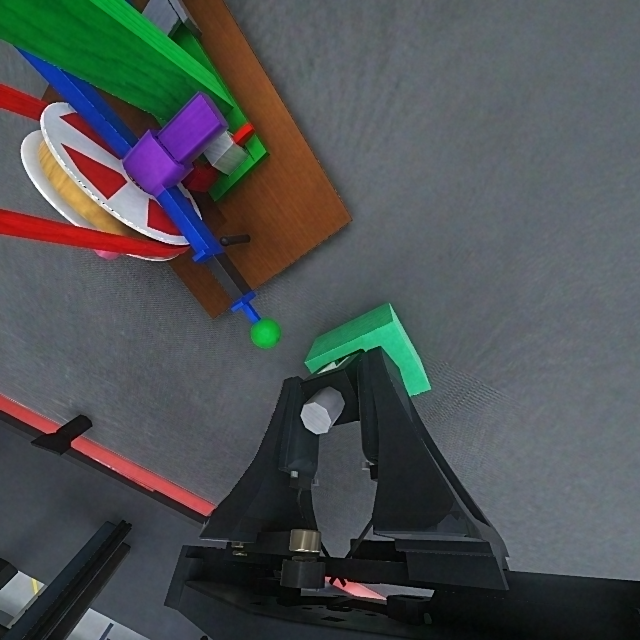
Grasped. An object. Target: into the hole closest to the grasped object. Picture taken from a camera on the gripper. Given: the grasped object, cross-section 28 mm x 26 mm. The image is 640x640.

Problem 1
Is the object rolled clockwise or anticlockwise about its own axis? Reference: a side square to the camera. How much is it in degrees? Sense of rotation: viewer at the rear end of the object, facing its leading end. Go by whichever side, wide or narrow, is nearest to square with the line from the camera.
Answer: 28° clockwise
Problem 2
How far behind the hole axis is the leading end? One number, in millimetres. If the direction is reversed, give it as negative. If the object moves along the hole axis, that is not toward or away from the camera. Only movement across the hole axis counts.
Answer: -2
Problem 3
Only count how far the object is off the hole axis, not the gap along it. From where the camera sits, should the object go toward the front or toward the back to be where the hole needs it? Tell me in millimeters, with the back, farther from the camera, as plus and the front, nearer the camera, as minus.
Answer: +2 mm
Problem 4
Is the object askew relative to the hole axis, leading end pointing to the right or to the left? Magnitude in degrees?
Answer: 15° right
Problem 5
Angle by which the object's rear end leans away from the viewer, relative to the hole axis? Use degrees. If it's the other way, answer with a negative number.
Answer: -10
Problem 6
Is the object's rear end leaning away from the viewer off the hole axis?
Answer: No
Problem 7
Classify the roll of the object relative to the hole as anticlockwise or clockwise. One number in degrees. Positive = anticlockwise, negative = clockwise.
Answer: -2
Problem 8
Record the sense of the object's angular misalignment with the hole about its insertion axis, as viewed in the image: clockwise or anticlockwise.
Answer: clockwise
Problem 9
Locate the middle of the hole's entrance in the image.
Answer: x=352, y=373
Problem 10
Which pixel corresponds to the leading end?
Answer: x=349, y=378
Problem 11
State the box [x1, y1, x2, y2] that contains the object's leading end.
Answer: [322, 351, 380, 403]
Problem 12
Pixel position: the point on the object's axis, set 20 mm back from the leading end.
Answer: x=337, y=392
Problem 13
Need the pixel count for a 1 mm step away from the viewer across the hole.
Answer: 1.3
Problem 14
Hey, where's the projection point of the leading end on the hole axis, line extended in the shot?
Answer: x=351, y=382
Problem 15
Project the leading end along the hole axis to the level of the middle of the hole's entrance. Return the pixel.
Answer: x=351, y=370
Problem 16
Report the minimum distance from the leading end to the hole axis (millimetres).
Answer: 3
